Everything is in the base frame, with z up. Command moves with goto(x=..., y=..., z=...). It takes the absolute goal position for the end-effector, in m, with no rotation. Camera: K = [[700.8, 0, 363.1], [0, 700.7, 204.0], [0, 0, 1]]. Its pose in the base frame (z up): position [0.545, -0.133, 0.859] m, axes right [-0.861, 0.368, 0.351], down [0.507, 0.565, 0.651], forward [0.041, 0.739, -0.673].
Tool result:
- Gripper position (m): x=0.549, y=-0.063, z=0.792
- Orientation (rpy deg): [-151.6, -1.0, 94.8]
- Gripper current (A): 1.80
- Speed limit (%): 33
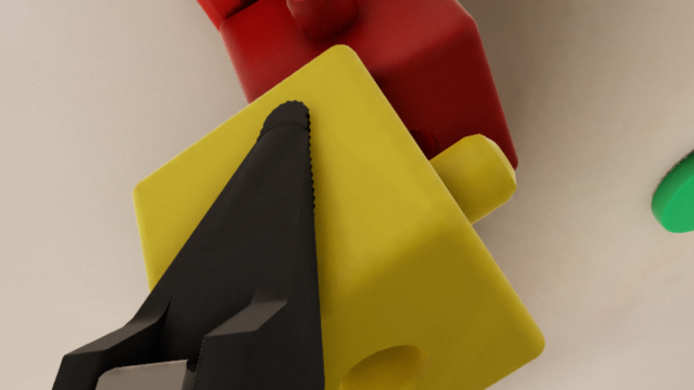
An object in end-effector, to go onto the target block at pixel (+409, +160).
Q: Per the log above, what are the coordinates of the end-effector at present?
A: x=0.549, y=-0.063, z=0.792
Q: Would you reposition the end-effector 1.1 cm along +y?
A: goto(x=0.549, y=-0.052, z=0.792)
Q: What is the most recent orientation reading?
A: [-151.6, -1.0, 94.8]
